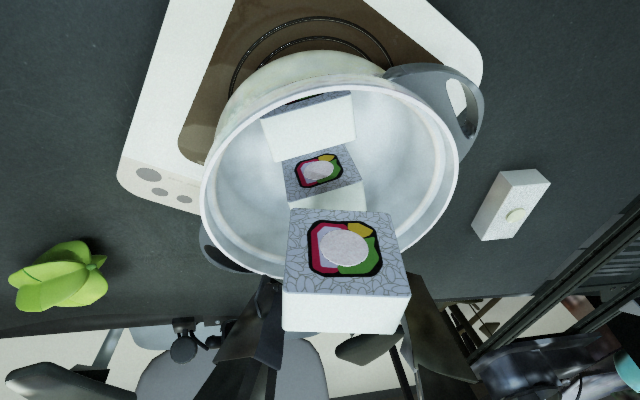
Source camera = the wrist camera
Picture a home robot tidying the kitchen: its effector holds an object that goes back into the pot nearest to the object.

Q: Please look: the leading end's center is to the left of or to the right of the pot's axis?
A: left
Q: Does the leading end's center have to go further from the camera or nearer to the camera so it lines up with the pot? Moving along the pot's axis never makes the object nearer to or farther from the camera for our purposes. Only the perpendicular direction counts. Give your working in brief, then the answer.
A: Leading end at (337, 229), pot at (334, 207)
Gap along the axis ≈ 19.4 mm
Pushed straight in, it lands at (327, 196)
Its miss has a component of 12.8 px nearer to the camera
Scale that way ≈ 1.6 px/mm
Offset = 12.8 / 1.6 = 8.0 mm
Answer: further
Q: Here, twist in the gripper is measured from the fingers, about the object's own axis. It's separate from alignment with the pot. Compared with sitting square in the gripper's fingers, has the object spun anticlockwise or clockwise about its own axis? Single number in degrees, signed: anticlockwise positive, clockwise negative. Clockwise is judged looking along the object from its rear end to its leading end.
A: -16
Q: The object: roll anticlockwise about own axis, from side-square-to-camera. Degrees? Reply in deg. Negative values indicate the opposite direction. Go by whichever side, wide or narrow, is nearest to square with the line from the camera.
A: -10
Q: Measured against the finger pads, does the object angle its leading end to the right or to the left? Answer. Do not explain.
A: left
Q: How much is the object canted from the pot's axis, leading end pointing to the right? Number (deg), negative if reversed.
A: +8
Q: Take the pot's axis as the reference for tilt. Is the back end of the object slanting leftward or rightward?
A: It slants leftward.
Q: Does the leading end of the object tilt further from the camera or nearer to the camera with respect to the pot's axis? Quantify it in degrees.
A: 6° further
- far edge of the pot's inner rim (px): (353, 272)
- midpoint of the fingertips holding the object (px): (339, 277)
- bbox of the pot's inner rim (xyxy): [204, 90, 453, 278]
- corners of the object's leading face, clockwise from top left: (290, 206), (390, 212), (379, 250), (289, 246)
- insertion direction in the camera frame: [-0.18, -0.68, 0.72]
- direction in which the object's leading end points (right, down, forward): [-0.01, -0.63, 0.77]
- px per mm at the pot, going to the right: 2.2
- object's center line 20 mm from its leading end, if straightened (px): (350, 273)
